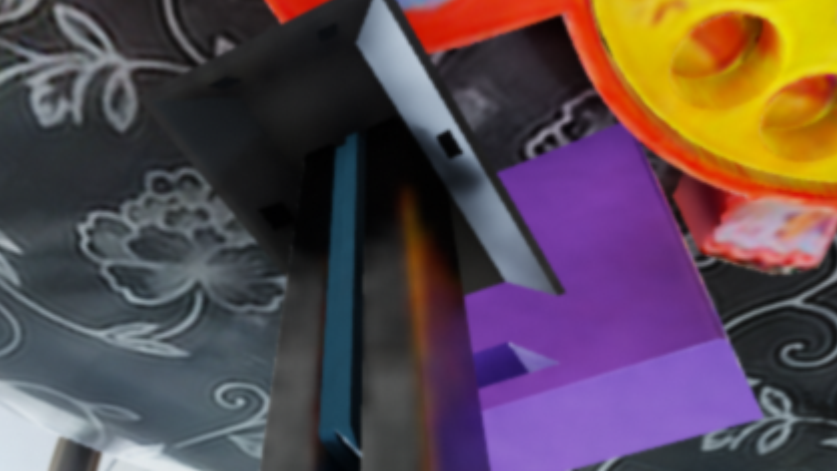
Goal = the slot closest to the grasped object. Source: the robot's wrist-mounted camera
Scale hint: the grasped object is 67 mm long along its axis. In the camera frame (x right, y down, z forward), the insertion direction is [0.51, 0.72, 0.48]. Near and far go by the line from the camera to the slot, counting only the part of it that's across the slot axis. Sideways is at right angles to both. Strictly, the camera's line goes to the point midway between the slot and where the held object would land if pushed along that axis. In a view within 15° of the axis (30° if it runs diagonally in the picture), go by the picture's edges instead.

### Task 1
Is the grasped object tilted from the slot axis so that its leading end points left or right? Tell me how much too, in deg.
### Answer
left, 1°
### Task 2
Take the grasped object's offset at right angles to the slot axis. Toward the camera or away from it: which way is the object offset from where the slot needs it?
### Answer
Toward
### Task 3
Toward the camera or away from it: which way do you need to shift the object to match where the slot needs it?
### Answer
Away
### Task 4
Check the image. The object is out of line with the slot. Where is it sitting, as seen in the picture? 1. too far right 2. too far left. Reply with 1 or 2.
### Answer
1
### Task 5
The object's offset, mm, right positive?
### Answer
6.4 mm
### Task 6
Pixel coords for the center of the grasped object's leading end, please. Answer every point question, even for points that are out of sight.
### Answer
(455, 312)
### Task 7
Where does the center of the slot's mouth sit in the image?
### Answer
(462, 375)
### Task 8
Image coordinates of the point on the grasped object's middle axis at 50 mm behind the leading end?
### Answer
(315, 110)
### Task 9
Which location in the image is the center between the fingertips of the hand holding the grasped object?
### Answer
(377, 178)
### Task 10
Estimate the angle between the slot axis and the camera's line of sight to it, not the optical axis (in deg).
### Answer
42°
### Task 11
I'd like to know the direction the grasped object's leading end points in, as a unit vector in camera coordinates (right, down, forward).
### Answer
[0.50, 0.73, 0.46]
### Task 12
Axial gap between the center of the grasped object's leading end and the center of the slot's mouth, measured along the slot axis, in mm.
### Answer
25.6 mm
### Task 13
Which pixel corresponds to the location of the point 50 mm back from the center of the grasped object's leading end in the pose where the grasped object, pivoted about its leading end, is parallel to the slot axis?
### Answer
(310, 116)
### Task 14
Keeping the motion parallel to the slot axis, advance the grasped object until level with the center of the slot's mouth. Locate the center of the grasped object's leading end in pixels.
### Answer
(512, 389)
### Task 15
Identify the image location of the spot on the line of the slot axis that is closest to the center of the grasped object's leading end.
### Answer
(404, 301)
